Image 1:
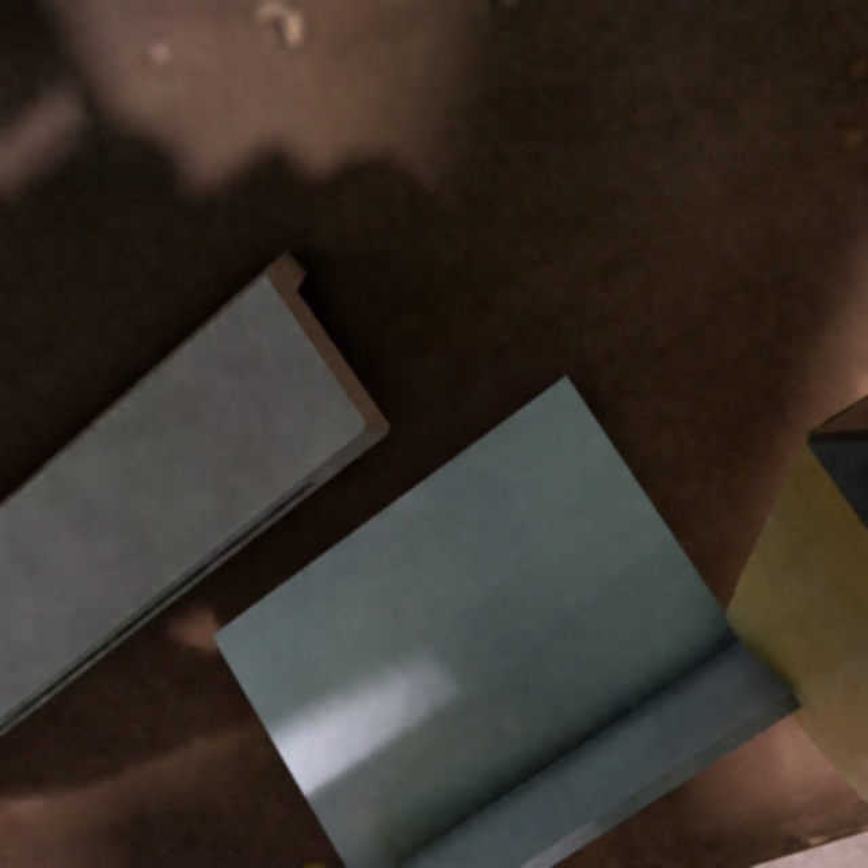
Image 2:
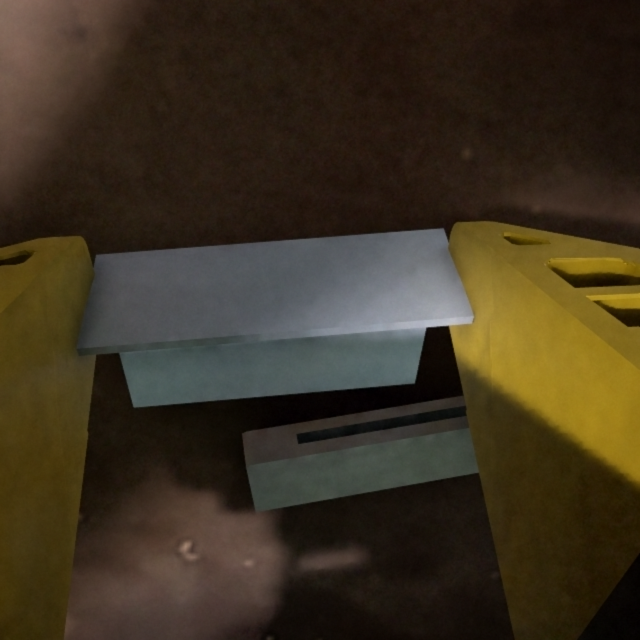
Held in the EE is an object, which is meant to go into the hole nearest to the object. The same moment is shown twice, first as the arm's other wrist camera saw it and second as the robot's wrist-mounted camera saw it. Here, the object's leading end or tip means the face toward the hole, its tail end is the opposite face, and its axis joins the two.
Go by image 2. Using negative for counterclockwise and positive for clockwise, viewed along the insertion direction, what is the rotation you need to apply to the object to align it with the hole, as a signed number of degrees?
-5°
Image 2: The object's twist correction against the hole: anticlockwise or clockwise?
The twist correction is anticlockwise.
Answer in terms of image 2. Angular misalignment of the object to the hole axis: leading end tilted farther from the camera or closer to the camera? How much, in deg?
closer, 5 degrees
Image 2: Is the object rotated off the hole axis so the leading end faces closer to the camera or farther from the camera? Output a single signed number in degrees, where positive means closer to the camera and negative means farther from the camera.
5
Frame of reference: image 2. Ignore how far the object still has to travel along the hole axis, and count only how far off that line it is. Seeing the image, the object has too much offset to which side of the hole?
The left
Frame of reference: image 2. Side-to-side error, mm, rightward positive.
-32.4 mm
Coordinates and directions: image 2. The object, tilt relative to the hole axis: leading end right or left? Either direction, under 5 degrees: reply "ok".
ok
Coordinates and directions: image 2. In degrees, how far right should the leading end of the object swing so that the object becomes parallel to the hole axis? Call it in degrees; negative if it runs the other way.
-1
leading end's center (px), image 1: (383, 510)
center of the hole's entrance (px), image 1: (143, 615)
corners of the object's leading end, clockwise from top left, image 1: (211, 636), (566, 375), (566, 376), (216, 633)
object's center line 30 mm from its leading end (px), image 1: (526, 714)
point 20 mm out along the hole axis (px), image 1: (223, 757)
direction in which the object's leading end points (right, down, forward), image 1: [-0.58, -0.81, 0.11]
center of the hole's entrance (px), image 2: (436, 415)
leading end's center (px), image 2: (275, 392)
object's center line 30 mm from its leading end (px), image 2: (262, 281)
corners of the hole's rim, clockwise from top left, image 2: (296, 433), (567, 388), (571, 398), (298, 444)
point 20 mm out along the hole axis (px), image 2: (449, 358)
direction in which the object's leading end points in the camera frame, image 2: [0.02, 0.70, 0.72]
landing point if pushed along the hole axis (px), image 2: (277, 409)
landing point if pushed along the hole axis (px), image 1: (355, 468)
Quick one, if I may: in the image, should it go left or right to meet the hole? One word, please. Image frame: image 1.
left
